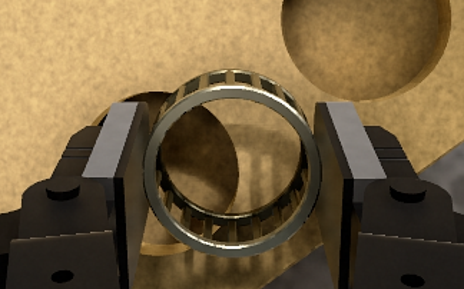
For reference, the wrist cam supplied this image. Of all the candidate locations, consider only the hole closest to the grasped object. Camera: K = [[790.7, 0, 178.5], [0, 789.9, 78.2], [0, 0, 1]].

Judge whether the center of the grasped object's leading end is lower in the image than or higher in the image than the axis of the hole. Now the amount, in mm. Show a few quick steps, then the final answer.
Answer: Leading end at (230, 147), hole at (156, 173)
Gap along the axis ≈ 3.8 mm
Pushed straight in, it lands at (230, 145)
Its miss has a component of 28.3 px toward the top of the picture
Scale that way ≈ 4.69 px/mm
Offset = 28.3 / 4.69 = 6.0 mm
So: higher, 6.0 mm

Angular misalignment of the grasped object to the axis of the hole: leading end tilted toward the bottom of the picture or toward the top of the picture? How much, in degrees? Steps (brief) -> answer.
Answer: Leading end at (230, 147)
10 mm back along its center line: (231, 161)
If it were straight, that would be at (230, 152)
The difference has a component of 9.6 px toward the bottom of the picture
At about 5.12 px/mm, that's 9.6 / 5.12 = 1.9 mm
Its rear end leans asin(1.9 / 10) = 11° that way, so its leading end points toward the top of the picture
So: up, 11°
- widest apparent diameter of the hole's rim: 165 px
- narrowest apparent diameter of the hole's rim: 162 px
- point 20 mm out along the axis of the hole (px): (145, 186)
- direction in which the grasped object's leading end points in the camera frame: [0.06, -0.19, 0.98]
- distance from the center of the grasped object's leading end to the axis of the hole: 17.0 mm
